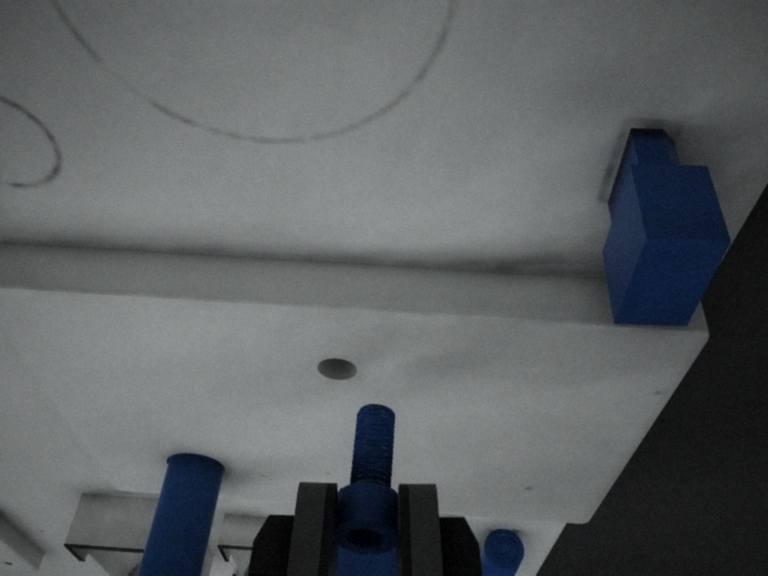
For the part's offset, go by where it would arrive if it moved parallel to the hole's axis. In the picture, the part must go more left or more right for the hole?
More left
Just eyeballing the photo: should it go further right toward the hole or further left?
It should go further left.
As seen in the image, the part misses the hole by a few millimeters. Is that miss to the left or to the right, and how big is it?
To the right, 9.5 mm
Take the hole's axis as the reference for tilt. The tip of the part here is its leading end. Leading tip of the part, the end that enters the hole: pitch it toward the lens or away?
Toward the lens
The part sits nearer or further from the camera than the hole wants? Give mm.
Nearer, 2.2 mm.
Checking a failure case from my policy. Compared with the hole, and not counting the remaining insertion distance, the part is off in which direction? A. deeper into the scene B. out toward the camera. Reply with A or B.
B
